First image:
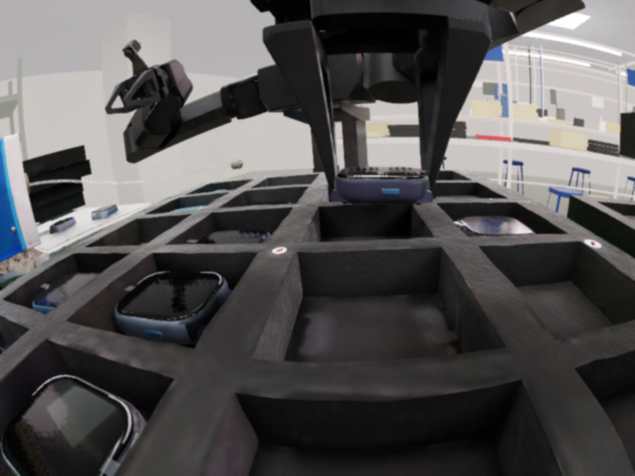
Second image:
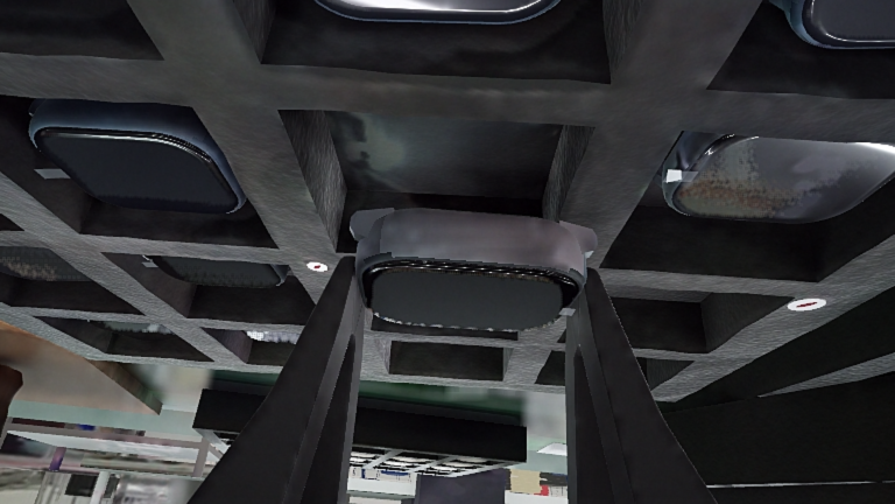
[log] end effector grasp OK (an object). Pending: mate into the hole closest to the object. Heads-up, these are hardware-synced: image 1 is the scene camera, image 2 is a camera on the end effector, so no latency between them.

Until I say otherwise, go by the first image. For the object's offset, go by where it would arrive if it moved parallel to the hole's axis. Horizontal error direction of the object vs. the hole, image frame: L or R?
R
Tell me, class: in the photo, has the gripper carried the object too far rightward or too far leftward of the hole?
It has carried it too far rightward.
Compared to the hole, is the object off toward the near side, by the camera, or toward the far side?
Toward the far side, 1.5 mm.
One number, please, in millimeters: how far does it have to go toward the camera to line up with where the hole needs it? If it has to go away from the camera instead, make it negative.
+1.5 mm
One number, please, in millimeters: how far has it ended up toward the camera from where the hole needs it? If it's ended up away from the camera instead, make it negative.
-1.5 mm
